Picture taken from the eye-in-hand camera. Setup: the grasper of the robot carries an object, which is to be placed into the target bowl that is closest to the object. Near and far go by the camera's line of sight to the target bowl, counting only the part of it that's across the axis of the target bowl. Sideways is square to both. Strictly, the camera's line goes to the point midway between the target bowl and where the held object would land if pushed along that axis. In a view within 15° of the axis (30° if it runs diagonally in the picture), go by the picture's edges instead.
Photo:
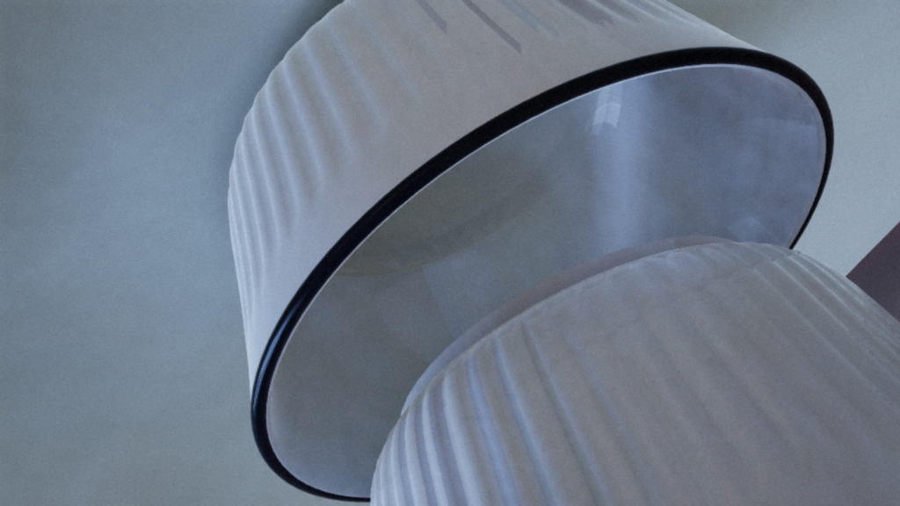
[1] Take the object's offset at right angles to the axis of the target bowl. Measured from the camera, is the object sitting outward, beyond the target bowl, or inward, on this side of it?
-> Outward

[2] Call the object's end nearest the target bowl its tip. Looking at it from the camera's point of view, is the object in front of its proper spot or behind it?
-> behind

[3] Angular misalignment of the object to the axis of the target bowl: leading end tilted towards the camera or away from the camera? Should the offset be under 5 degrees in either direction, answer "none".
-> none
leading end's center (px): (583, 362)
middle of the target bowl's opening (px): (562, 314)
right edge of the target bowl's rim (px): (823, 141)
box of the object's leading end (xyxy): [397, 233, 762, 466]
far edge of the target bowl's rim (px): (622, 406)
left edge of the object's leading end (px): (411, 455)
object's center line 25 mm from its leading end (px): (648, 484)
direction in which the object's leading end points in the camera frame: [-0.37, -0.77, 0.52]
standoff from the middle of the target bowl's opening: 0.52 cm
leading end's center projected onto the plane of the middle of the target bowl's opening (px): (568, 340)
